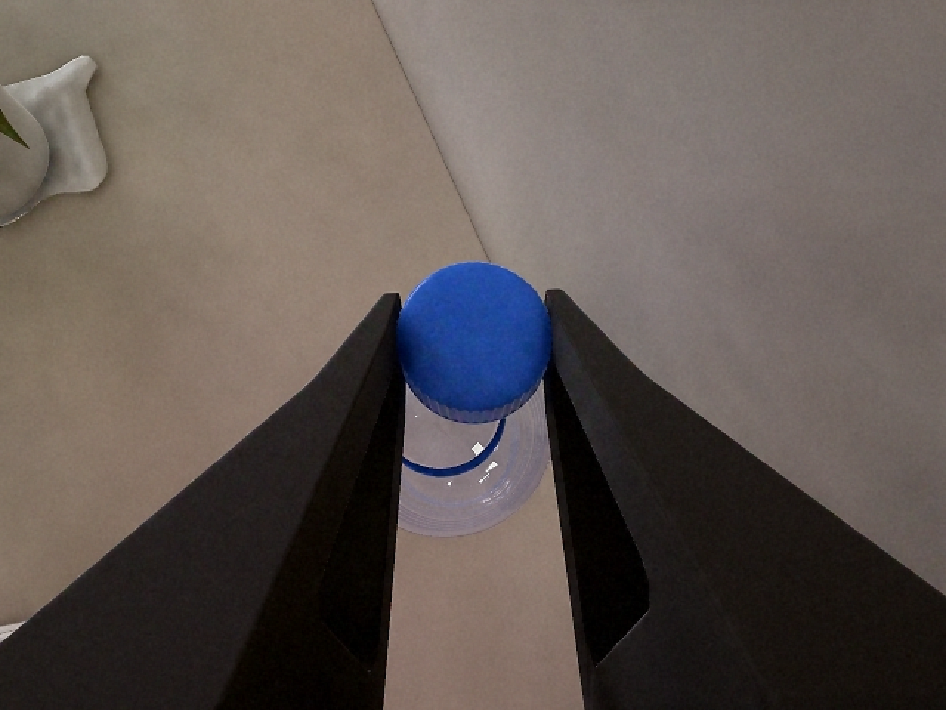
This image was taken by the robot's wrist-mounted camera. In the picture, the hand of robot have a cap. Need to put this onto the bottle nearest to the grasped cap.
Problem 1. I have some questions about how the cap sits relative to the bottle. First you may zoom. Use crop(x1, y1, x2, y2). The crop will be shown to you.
crop(250, 220, 620, 590)
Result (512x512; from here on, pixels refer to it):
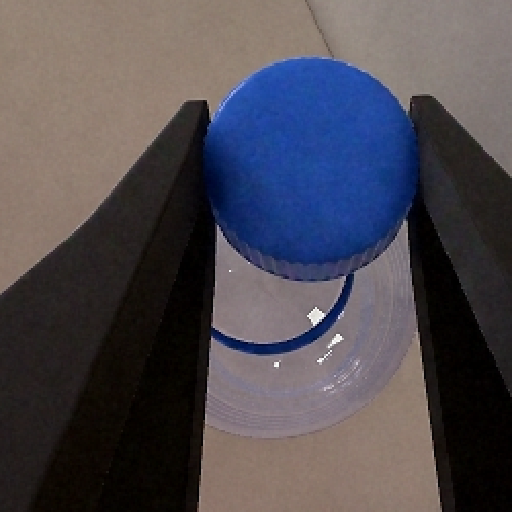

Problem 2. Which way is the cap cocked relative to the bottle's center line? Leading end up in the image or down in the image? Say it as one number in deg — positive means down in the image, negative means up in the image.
3.4

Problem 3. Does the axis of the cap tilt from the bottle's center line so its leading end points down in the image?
Yes

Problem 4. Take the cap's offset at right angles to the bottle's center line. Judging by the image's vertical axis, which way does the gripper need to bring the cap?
Down

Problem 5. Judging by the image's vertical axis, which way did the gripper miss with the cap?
Up
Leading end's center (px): [310, 181]
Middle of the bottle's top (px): [264, 257]
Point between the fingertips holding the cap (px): [309, 128]
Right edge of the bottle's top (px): [349, 257]
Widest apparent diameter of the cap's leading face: 202 px
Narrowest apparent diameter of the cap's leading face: 193 px
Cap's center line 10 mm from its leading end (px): [311, 160]
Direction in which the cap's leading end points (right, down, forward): [-0.01, 0.27, 0.96]
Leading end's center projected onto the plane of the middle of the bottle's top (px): [309, 190]
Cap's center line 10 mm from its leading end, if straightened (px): [311, 165]
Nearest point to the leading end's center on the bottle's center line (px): [262, 252]
